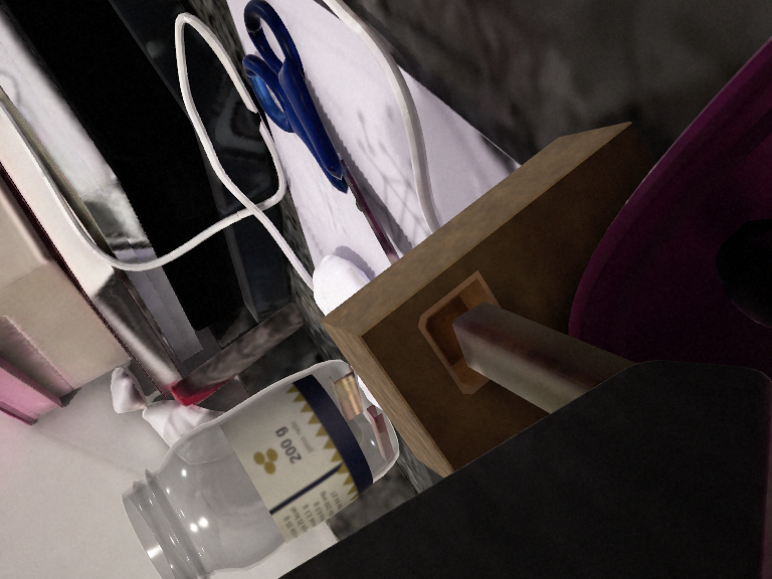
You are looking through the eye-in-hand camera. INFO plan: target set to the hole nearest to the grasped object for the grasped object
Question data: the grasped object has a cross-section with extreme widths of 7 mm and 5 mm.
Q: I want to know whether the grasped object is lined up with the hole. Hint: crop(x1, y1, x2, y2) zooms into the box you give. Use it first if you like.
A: crop(260, 80, 690, 510)
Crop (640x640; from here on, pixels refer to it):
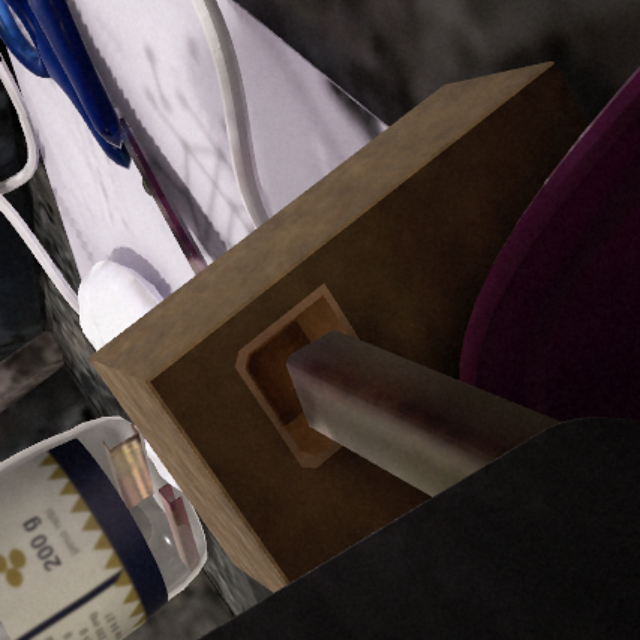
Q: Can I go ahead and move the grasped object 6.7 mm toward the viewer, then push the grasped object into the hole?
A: Not yet. That move goes the wrong way. Swing the grasped object's tail end 6 degrees toward the top of the picture and 6 degrees toward the viewer, pivoting on its leading end. Turn it 9 degrees anticlockwise, as seen from its tail end. Move the grasped object 6.7 mm away from the viewer. Then guide it straight in.
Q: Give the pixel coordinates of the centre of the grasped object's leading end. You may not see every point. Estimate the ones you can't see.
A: [322, 380]
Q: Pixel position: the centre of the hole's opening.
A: [315, 379]
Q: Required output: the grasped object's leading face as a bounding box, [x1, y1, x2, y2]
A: [283, 329, 359, 431]
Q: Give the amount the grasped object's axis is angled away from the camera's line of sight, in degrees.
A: 35 degrees
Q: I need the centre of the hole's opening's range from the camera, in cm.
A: 10.6 cm
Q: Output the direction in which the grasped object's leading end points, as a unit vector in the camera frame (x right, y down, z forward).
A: [-0.41, -0.20, 0.89]
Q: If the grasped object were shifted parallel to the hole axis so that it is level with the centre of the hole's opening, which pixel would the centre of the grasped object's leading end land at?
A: [253, 362]
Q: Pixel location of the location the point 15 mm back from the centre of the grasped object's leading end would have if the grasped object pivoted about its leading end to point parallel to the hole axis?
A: [424, 408]
